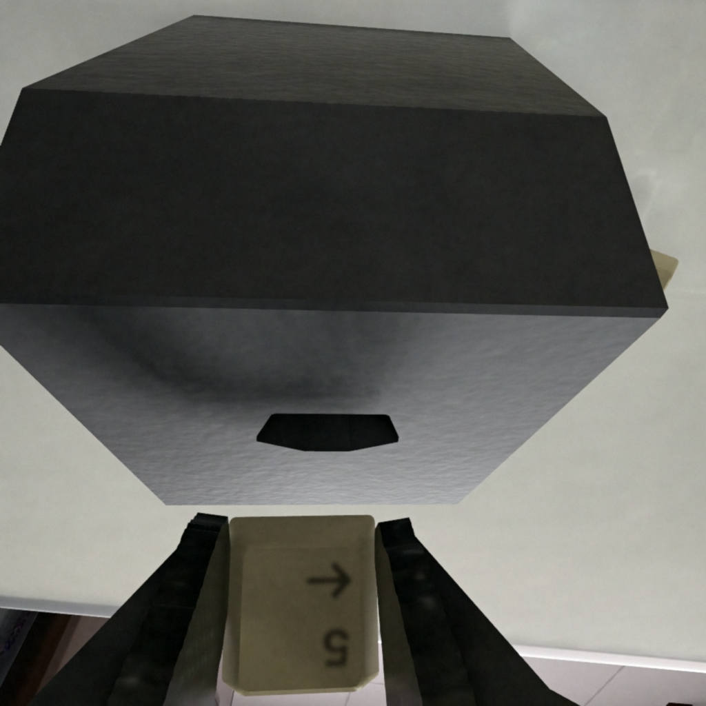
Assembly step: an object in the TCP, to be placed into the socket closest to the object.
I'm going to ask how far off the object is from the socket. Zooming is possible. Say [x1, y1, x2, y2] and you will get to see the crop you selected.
[130, 316, 520, 706]
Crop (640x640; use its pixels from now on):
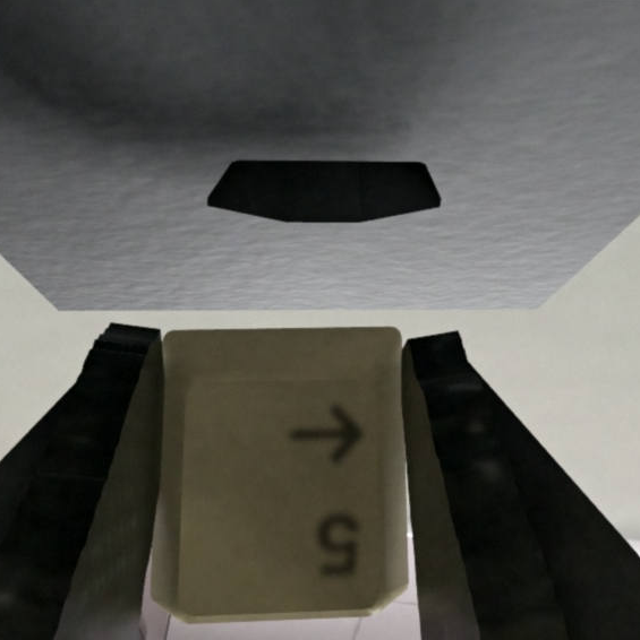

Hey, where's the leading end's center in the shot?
(283, 326)

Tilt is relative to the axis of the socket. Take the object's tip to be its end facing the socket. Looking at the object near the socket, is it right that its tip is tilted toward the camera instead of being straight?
Yes

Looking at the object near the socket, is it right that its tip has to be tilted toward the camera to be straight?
No

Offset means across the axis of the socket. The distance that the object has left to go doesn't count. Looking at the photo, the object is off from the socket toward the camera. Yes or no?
Yes

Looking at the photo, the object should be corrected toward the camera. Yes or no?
No

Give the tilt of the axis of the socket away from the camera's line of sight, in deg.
71 deg

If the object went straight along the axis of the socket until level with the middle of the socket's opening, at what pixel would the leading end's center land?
(286, 186)

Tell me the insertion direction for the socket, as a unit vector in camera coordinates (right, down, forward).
[-0.02, -0.89, 0.46]

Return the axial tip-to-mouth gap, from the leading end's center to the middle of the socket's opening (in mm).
10.2 mm

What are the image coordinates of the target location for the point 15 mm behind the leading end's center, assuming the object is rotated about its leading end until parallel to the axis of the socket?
(277, 573)

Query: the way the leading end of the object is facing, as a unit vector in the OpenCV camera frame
[-0.02, -0.95, 0.32]

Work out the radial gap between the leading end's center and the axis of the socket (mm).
3.4 mm
